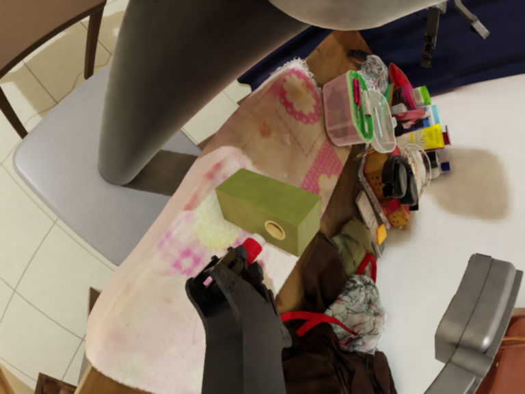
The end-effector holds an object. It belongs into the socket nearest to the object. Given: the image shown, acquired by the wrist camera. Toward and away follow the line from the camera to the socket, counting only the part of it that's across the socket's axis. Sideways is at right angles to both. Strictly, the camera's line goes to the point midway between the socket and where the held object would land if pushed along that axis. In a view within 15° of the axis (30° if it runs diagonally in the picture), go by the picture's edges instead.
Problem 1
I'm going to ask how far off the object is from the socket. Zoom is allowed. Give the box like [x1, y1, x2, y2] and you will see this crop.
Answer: [220, 190, 320, 290]
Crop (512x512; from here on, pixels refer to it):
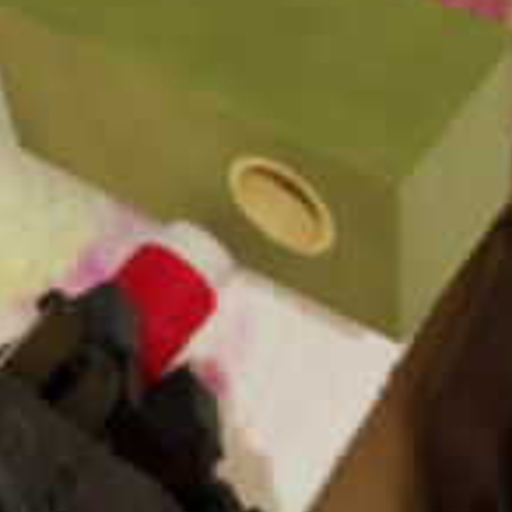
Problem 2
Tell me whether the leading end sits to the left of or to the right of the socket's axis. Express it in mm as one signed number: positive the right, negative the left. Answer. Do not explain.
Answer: -5.2
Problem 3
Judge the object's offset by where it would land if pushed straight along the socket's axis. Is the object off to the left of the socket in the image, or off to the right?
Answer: It's off to the left.
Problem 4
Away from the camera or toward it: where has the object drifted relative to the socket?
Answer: Away from it
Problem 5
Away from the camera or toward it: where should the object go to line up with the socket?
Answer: Toward it
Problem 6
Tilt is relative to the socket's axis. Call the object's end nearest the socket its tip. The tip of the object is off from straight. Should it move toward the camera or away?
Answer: away
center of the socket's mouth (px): (280, 206)
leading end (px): (203, 247)
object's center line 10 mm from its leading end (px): (169, 286)
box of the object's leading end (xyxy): [172, 219, 235, 275]
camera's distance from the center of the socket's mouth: 22.0 cm
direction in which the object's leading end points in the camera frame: [0.61, -0.64, 0.47]
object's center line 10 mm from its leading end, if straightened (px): (169, 284)
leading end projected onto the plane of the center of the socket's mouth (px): (237, 211)
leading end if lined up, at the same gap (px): (246, 244)
